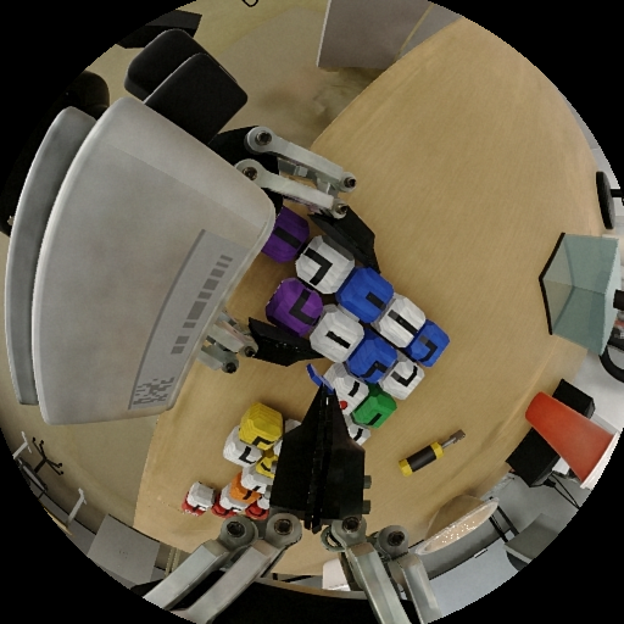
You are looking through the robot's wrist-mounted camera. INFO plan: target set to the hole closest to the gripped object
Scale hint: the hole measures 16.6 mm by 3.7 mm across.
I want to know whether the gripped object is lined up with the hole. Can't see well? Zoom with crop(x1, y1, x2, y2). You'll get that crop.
crop(250, 310, 380, 440)
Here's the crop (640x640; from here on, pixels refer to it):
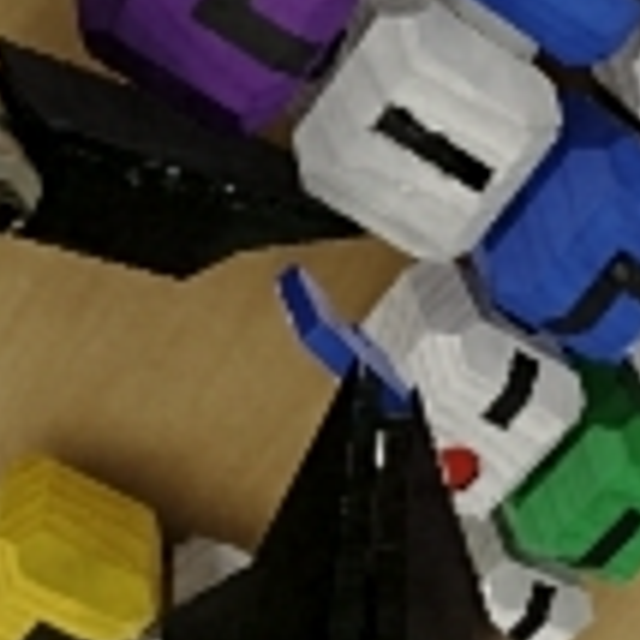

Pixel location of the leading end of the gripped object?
(327, 309)

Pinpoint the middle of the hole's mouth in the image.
(436, 151)

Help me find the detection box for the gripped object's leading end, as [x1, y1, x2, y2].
[276, 260, 376, 355]

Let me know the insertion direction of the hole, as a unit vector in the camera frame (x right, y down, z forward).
[-0.09, -0.24, 0.97]

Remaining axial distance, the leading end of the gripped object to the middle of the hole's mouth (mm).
10.0 mm

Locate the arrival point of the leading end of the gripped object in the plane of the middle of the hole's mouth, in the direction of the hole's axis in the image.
(318, 270)

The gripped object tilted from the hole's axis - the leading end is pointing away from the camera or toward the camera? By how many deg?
8° away

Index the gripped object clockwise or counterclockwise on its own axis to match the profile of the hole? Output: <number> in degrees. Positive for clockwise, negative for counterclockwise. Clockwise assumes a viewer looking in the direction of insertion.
-13

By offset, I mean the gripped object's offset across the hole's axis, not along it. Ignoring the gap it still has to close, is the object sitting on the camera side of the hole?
No

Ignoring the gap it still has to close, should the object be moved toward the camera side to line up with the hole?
Yes

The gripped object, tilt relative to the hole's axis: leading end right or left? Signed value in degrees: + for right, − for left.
-6

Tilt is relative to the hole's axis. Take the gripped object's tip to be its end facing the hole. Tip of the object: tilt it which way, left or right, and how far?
6° to the right
